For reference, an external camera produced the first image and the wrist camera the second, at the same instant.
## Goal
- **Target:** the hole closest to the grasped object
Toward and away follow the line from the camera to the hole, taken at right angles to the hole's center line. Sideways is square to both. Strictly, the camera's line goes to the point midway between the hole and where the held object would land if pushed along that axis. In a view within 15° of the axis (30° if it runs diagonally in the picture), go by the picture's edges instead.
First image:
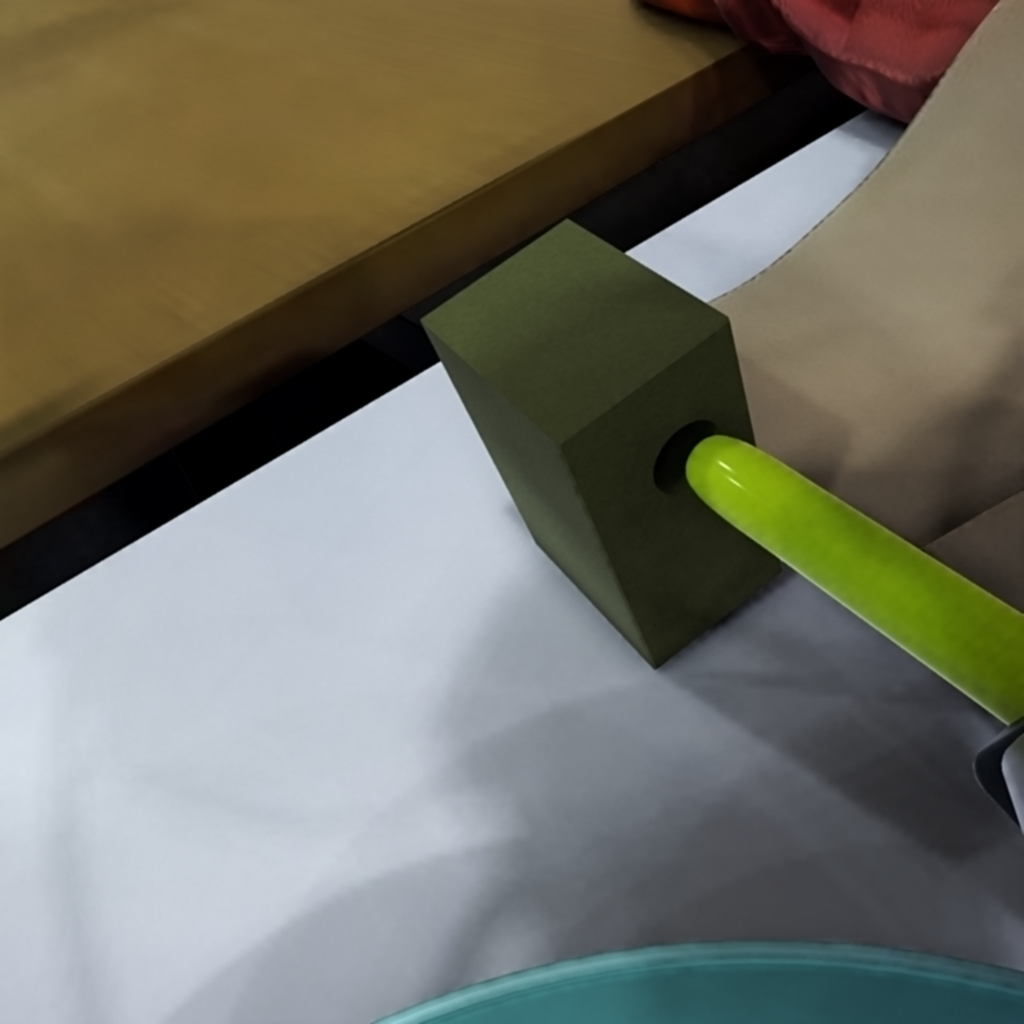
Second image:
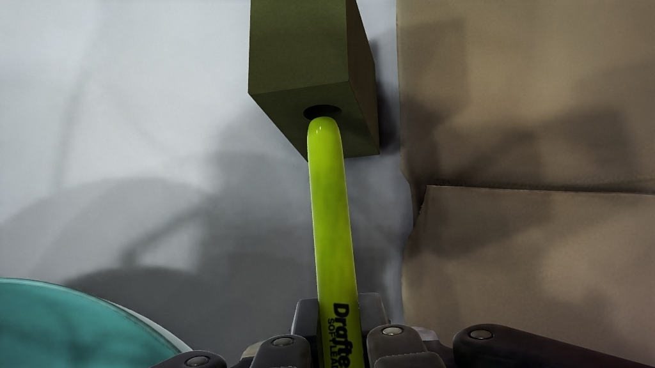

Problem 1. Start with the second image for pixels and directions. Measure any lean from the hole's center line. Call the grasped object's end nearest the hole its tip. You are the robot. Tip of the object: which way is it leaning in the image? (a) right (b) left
b

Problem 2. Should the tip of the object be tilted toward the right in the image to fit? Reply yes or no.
yes

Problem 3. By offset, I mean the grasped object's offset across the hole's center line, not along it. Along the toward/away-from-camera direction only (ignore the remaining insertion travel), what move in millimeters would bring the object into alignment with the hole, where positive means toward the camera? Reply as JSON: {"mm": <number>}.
{"mm": -2.9}

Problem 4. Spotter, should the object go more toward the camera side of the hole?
No
